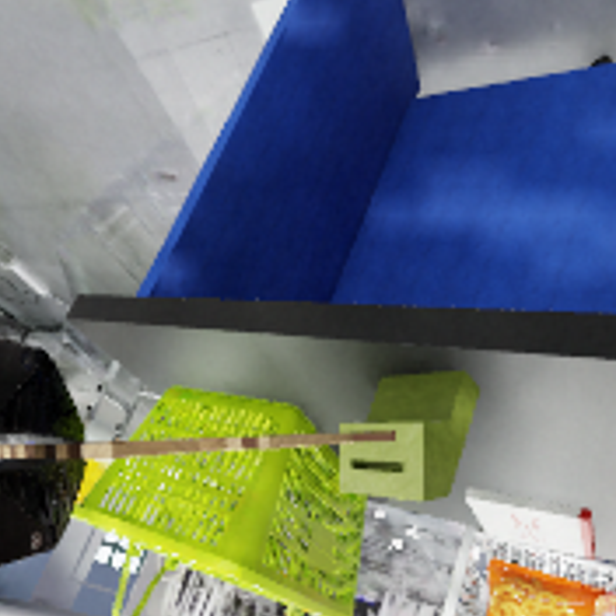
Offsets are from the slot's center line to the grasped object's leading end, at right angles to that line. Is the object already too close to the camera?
Yes
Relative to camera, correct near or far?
Far
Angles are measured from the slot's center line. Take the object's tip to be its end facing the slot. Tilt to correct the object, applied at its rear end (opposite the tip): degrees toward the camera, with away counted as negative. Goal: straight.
-2°
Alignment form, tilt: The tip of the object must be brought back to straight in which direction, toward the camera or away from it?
The tip must be brought back 2° toward the camera.
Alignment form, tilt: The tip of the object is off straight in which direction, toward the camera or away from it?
The tip is off straight by 2° away from the camera.
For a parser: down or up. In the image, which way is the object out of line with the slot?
up
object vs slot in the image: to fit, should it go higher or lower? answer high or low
low
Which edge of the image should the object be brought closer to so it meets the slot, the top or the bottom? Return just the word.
bottom
